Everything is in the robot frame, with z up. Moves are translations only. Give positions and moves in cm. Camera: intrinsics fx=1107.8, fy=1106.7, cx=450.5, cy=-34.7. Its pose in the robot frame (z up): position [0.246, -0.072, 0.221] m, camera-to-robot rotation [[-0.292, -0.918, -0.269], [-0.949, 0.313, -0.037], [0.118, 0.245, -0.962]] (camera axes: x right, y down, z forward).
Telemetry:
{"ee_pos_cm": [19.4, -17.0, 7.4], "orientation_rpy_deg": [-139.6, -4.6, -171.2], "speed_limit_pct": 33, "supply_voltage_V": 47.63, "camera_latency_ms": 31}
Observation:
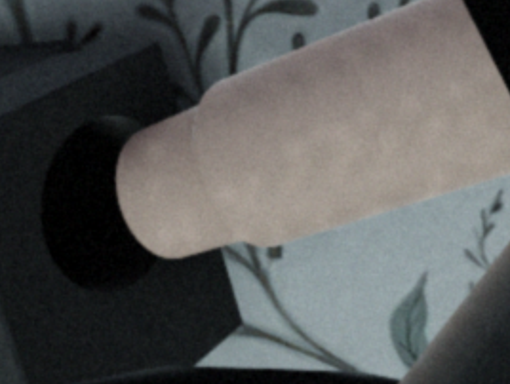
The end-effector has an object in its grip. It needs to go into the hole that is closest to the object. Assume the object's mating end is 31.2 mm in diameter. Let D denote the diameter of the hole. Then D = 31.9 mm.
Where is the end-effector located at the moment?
[19.4, -17.0, 7.4]

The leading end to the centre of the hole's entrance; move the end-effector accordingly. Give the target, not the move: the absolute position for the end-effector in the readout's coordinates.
[19.6, -16.2, 7.5]
